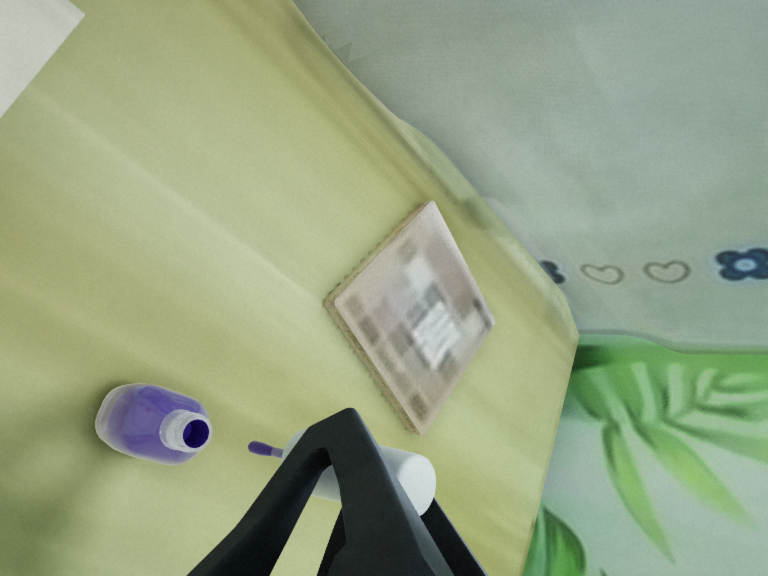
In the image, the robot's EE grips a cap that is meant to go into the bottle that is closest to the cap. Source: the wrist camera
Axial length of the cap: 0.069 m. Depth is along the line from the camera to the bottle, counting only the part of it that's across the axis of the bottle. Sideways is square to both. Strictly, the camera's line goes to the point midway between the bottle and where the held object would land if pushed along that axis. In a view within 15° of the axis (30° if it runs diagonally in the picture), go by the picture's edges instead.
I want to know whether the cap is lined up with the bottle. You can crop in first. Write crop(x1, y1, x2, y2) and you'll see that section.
crop(170, 360, 310, 500)
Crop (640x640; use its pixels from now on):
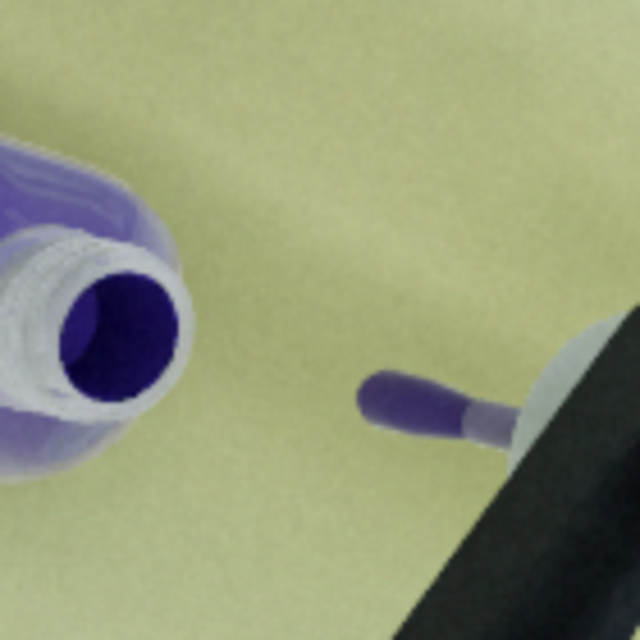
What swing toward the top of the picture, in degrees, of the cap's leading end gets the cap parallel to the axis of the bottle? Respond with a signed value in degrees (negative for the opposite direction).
0.0
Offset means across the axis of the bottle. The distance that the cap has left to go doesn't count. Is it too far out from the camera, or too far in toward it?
Too far out from the camera, 6 mm.
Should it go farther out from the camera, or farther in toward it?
Farther in toward the camera, 6 mm.
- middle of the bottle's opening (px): [120, 337]
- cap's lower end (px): [374, 395]
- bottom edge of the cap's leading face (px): [365, 425]
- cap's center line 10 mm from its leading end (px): [458, 416]
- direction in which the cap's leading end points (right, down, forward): [-0.70, 0.06, 0.71]
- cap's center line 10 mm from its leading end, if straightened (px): [458, 416]
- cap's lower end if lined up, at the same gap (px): [293, 379]
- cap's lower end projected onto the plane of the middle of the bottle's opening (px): [198, 352]
